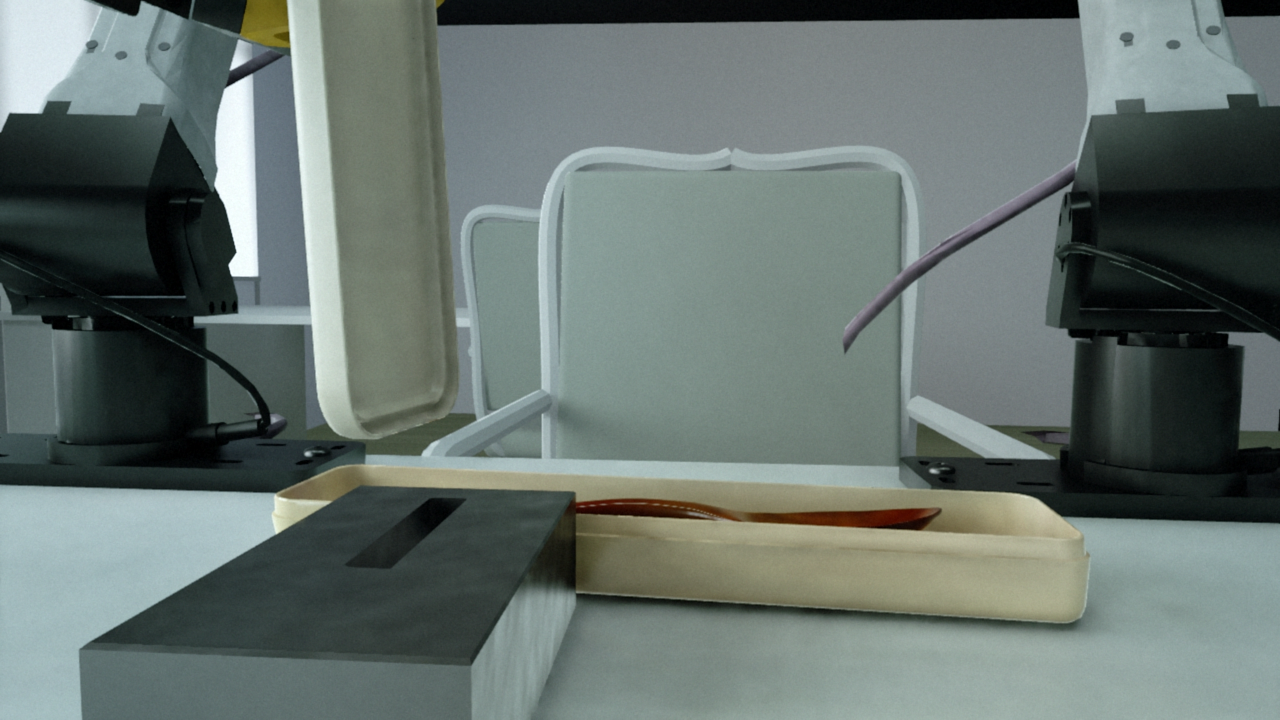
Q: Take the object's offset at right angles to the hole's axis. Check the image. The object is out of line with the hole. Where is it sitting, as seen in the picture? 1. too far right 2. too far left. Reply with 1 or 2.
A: 2
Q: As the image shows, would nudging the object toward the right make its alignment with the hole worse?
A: No
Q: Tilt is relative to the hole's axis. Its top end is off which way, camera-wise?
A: Away from the camera.
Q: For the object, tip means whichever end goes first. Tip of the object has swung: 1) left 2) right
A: 2
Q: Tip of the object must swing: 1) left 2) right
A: 1
